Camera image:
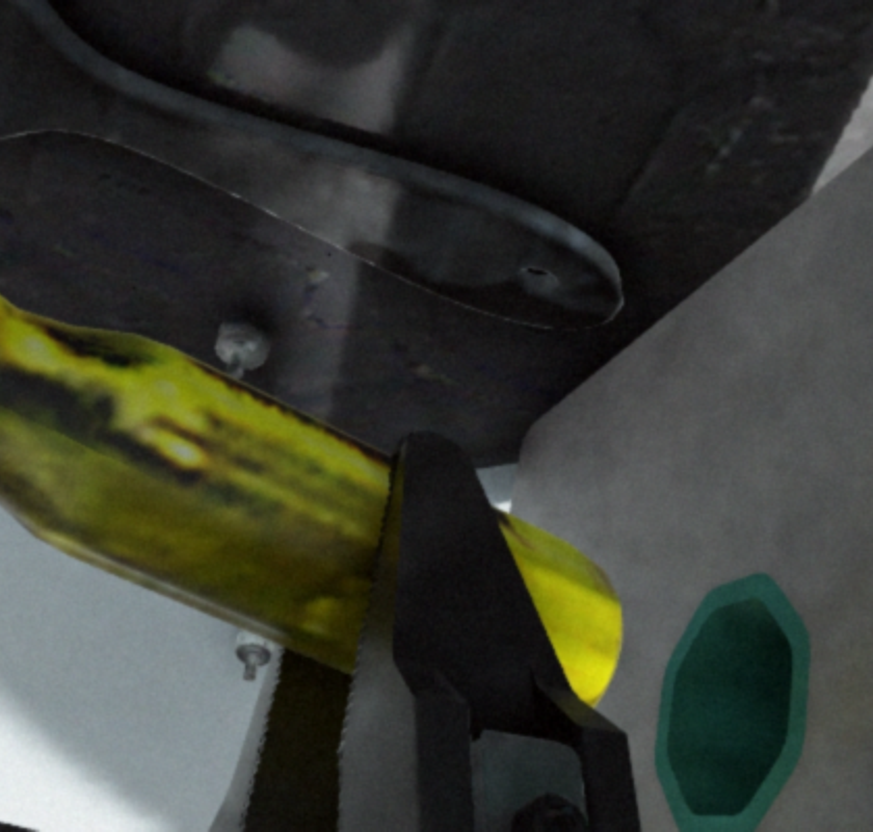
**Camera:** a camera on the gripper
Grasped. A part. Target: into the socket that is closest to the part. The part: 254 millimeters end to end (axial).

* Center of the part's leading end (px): (581, 662)
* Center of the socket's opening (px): (725, 705)
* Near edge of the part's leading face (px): (624, 676)
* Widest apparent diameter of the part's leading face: 158 px
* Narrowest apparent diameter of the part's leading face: 83 px
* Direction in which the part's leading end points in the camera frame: [0.86, 0.44, 0.26]
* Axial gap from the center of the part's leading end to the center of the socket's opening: 20.5 mm
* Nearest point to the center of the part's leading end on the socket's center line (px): (569, 659)
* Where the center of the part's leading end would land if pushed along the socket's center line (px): (740, 709)
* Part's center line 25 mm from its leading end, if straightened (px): (376, 602)

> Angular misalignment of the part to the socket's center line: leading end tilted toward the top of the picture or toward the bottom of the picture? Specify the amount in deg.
Down, 7.6 deg

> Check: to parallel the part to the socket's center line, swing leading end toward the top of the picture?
Yes

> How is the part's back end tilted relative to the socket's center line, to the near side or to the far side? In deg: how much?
Near side, 7.7 deg

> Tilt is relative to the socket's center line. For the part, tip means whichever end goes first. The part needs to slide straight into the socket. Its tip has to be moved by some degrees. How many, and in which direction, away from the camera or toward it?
7.7 degrees, toward the camera.

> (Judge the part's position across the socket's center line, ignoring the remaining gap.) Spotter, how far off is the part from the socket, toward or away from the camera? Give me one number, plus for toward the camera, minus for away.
+3.5 mm
